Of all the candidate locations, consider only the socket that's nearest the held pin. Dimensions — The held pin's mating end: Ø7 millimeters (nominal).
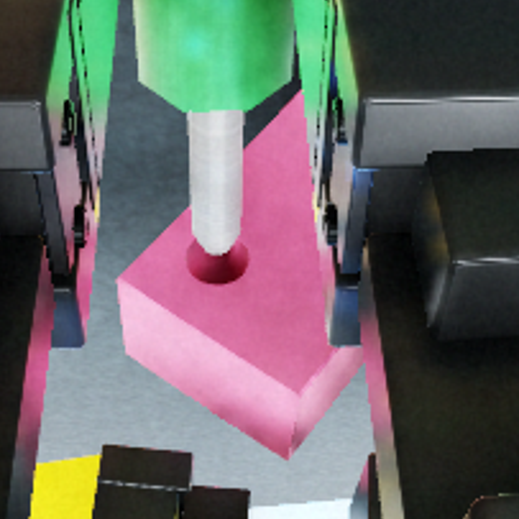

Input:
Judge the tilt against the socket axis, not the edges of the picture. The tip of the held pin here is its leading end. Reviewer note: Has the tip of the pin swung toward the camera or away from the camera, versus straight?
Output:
The tip has swung 4° toward the camera.
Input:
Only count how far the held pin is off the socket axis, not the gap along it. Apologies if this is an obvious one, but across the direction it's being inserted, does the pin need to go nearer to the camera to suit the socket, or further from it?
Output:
further
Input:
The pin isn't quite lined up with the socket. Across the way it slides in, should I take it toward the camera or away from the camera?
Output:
away
